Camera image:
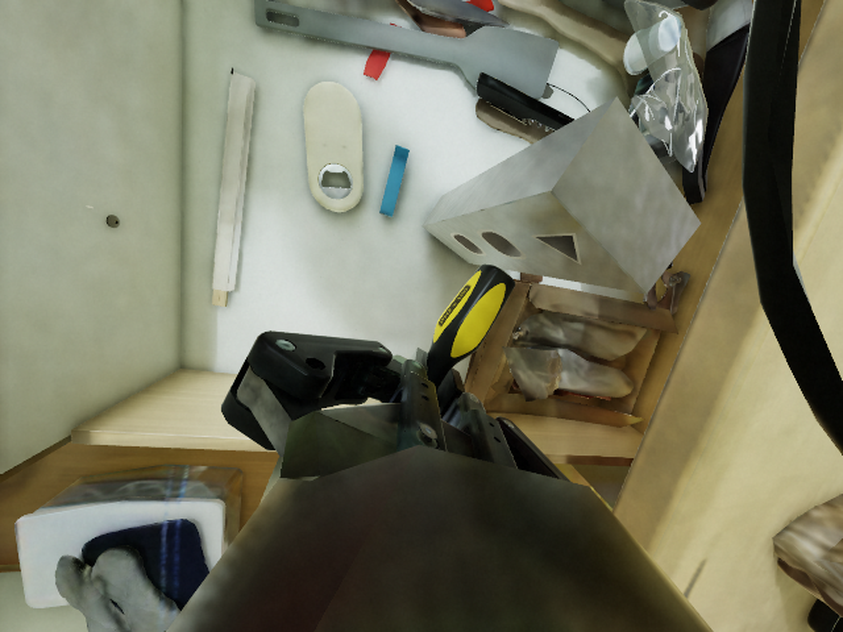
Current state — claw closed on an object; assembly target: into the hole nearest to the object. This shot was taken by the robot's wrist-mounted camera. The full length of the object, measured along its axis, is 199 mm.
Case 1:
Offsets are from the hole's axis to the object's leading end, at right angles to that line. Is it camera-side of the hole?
Yes.

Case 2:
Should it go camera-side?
No.

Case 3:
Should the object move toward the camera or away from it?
away

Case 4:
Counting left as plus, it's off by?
-9.3 mm

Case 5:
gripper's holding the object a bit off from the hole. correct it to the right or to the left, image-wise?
to the left
